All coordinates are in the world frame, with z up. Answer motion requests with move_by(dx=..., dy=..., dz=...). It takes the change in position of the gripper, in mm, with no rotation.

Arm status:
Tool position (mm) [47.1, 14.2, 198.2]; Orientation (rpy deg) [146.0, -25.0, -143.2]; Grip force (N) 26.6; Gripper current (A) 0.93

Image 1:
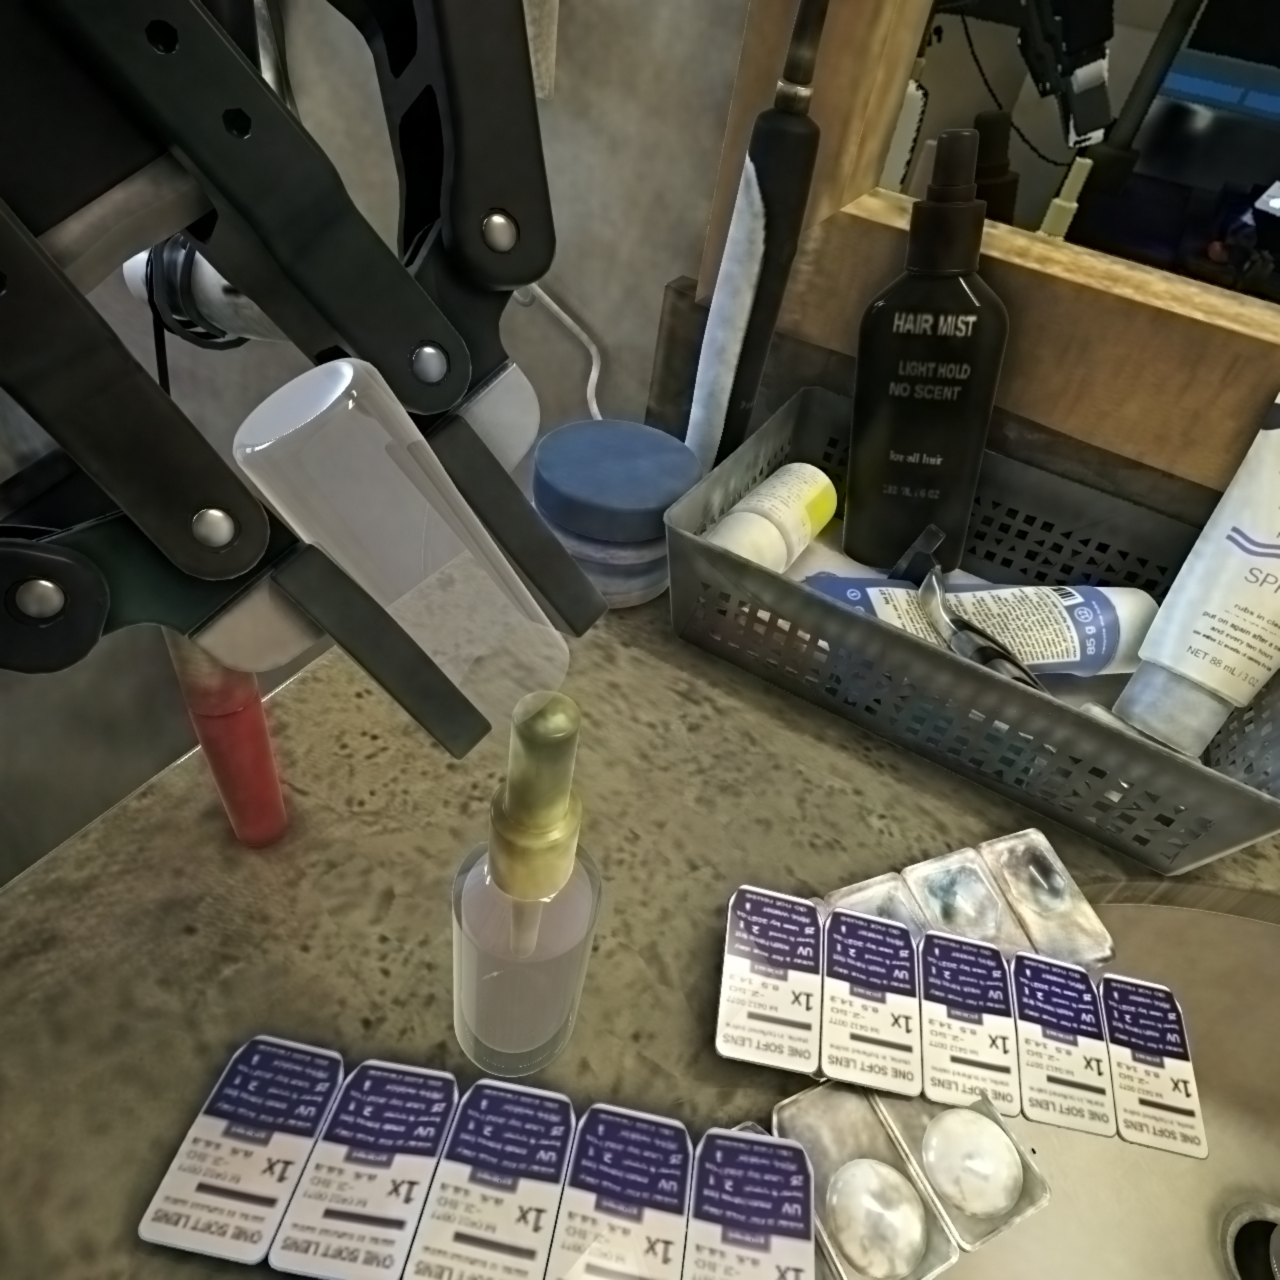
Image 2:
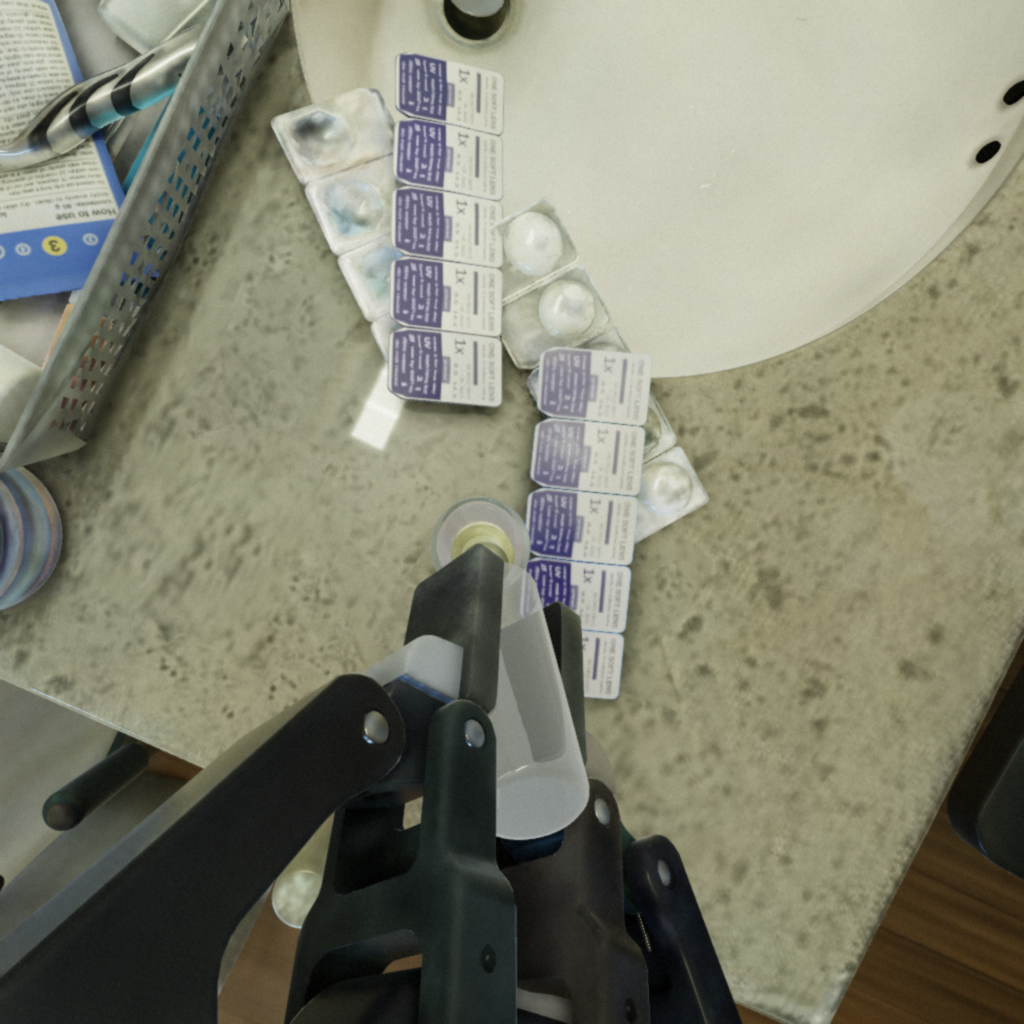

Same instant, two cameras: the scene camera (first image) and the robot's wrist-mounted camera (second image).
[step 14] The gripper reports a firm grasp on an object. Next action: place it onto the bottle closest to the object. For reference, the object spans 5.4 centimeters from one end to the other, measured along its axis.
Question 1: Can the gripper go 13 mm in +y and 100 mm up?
move_by(dx=0.0, dy=13.0, dz=100.0)

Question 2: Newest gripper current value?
0.93 A
